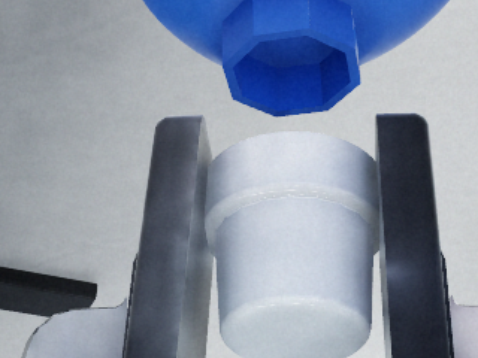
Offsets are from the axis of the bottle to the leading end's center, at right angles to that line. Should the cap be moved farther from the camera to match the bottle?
No
